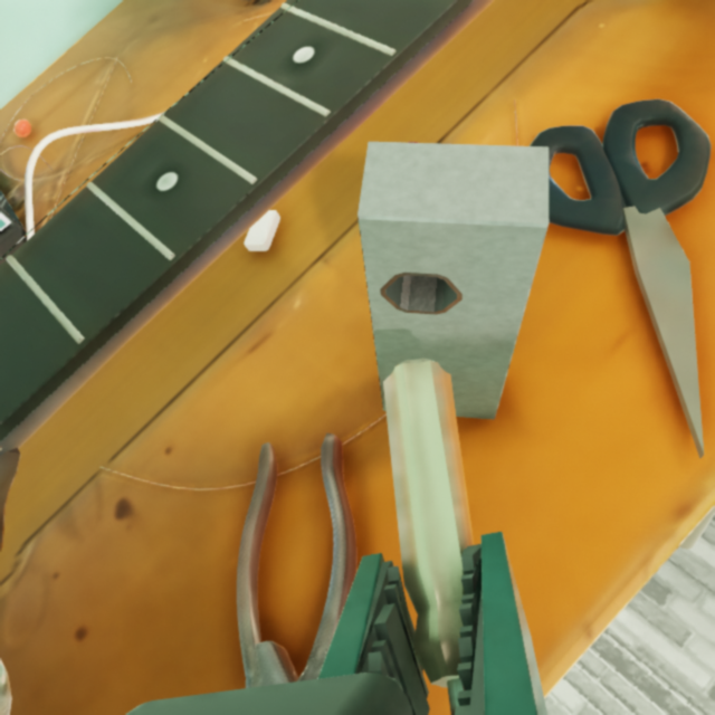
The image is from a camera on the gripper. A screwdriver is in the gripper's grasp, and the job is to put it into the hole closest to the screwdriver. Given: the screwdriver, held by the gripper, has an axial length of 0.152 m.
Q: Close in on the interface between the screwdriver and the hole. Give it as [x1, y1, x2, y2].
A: [150, 170, 590, 610]
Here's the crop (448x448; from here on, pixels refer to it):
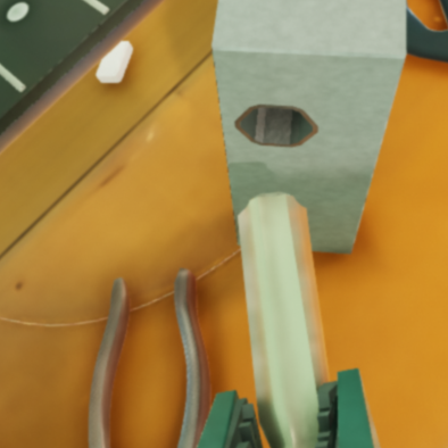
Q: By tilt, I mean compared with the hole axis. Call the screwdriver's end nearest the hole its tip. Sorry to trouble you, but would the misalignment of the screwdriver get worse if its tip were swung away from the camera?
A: Yes
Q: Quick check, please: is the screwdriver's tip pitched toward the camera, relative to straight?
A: No
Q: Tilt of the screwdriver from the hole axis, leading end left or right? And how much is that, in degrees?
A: Left, 10 degrees
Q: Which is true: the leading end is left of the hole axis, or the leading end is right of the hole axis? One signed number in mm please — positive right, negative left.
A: +0.3
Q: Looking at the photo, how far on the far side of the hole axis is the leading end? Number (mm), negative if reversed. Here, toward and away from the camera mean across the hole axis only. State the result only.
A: +1.7
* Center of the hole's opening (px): x=276, y=126
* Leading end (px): x=270, y=204
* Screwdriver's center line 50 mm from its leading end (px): x=299, y=417
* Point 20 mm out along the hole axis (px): x=269, y=201
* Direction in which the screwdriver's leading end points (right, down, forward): [-0.06, -0.79, 0.61]
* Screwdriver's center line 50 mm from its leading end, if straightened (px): x=250, y=428
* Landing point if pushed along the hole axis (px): x=277, y=130
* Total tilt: 16 degrees
